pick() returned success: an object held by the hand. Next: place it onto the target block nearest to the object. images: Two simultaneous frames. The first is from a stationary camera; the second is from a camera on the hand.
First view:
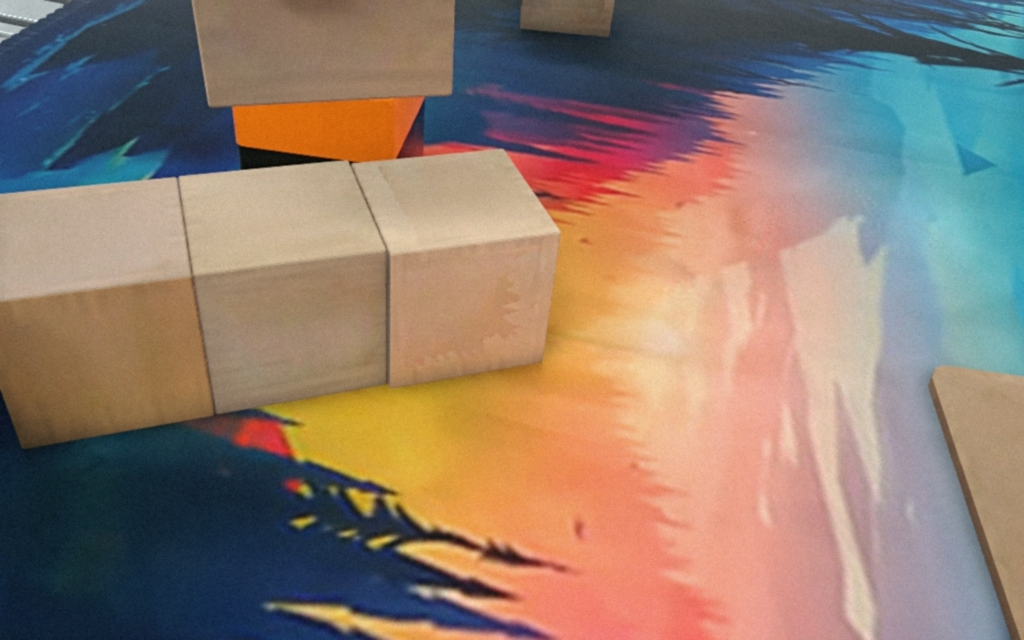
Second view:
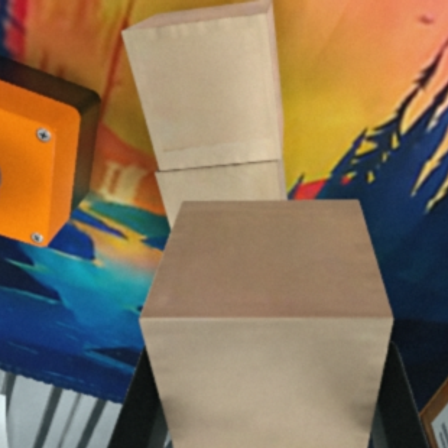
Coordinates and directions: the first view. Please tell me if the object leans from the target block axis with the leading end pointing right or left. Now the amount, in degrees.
Right, 1 deg
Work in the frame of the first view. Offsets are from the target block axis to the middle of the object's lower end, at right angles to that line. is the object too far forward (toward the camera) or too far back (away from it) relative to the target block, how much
too far forward, 24.9 mm
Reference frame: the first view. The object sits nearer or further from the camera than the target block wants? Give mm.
Nearer, 24.9 mm.
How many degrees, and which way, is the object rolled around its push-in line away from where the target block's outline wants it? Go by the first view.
6° clockwise.
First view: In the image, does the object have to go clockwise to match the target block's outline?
No.
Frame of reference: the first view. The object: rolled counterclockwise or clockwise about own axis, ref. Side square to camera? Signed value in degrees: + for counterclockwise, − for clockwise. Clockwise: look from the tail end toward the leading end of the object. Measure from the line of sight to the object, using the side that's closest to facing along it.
4
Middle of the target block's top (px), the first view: (278, 211)
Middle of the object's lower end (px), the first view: (323, 51)
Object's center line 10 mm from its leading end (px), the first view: (320, 15)
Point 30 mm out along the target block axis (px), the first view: (270, 128)
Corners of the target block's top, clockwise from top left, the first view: (176, 175), (348, 158), (388, 249), (192, 275)
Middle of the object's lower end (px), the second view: (271, 271)
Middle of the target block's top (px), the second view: (225, 222)
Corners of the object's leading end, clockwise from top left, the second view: (181, 199), (359, 198), (344, 328), (201, 329)
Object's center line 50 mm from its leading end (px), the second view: (268, 375)
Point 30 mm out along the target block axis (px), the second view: (218, 254)
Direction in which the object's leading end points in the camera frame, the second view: [0.01, -0.62, 0.78]
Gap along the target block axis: 64.9 mm
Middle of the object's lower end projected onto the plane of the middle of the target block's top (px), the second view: (275, 194)
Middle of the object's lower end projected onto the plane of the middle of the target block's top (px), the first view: (332, 252)
